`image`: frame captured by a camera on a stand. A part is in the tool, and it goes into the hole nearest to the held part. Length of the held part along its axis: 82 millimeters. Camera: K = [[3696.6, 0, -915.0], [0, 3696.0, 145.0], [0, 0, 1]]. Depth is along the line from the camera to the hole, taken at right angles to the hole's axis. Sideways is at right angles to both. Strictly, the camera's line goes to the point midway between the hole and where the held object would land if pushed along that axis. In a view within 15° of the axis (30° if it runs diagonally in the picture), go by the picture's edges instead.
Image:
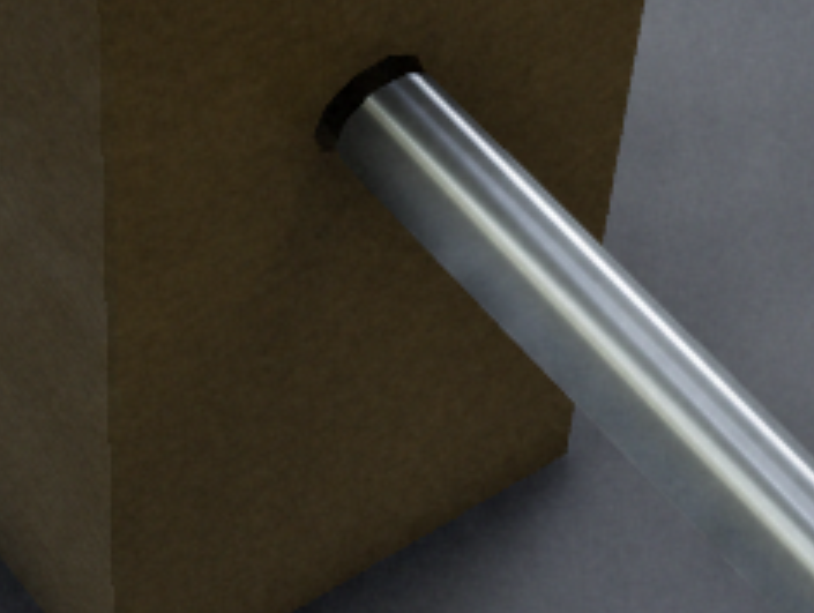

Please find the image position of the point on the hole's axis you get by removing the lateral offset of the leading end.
(381, 116)
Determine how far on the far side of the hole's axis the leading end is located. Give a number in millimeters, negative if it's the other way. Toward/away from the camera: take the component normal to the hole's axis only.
0
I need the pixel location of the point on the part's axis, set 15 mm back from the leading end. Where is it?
(595, 332)
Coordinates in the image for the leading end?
(385, 118)
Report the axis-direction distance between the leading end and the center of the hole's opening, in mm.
1
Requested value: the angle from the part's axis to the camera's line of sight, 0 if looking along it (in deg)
63.6
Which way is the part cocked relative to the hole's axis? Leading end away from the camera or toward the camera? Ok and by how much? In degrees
0.9 deg away
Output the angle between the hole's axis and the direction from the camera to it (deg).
64.2
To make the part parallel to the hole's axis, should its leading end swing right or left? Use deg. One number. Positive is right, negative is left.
0.8
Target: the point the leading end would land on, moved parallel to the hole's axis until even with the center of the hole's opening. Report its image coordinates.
(372, 105)
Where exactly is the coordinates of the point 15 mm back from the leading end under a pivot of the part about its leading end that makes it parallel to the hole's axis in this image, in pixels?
(593, 337)
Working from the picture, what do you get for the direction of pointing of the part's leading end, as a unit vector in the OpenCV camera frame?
[-0.43, -0.66, 0.62]
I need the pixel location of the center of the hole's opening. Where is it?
(369, 103)
